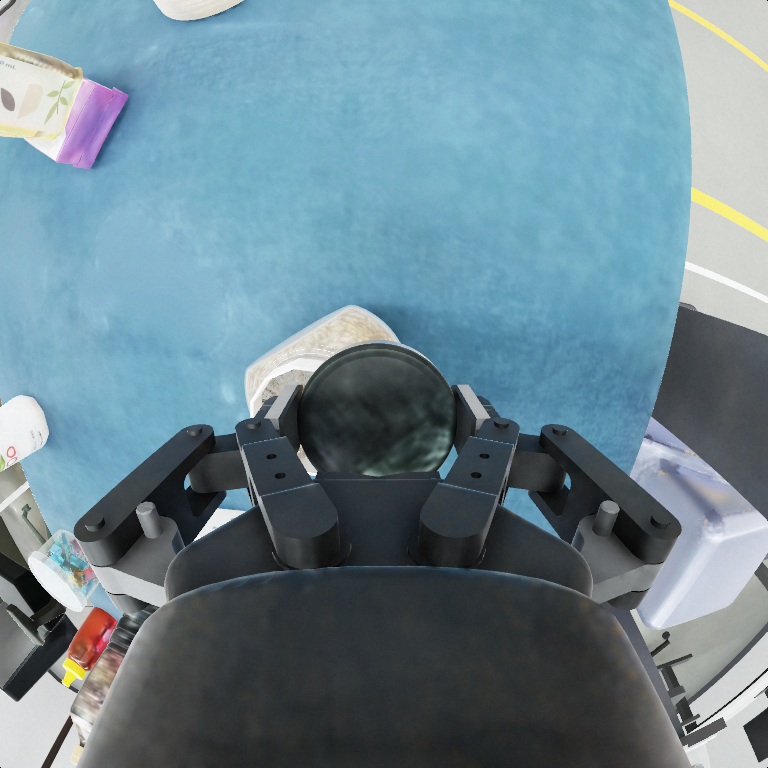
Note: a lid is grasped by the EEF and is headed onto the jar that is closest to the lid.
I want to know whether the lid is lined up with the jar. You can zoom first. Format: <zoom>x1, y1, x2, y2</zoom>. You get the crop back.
<zoom>180, 220, 580, 620</zoom>
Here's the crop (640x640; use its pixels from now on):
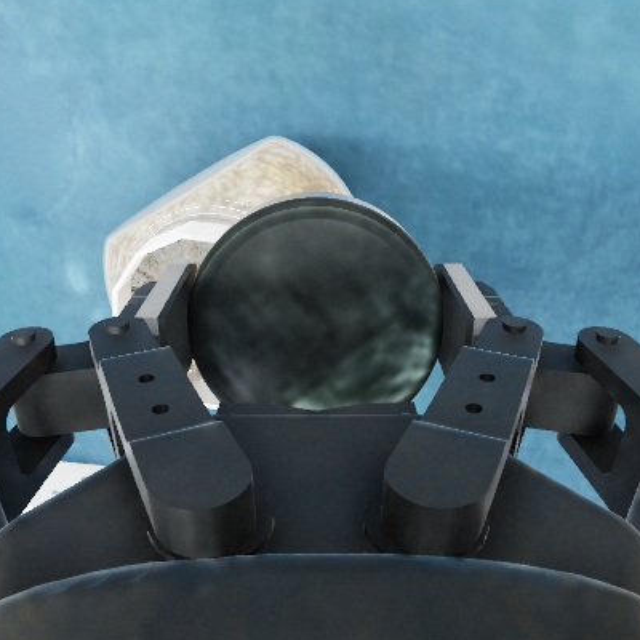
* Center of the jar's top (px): (202, 328)
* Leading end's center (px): (315, 311)
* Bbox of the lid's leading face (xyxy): [197, 192, 433, 417]
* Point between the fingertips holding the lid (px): (315, 299)
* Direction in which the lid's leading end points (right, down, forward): [-0.02, -0.22, 0.98]
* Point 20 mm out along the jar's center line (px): (184, 363)
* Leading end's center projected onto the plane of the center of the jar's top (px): (316, 301)
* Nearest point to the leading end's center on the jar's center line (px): (197, 338)
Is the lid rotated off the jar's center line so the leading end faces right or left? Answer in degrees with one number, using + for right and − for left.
-1
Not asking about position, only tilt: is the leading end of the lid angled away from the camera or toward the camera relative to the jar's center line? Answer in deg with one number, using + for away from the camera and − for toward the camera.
9
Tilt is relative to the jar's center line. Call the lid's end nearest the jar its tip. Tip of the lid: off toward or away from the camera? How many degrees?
Away, 9°
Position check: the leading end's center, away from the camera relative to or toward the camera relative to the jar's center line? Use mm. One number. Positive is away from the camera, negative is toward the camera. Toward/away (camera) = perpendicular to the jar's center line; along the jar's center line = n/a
-19.8
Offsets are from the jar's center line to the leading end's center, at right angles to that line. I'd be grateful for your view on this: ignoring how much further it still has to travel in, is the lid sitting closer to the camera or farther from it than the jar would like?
closer
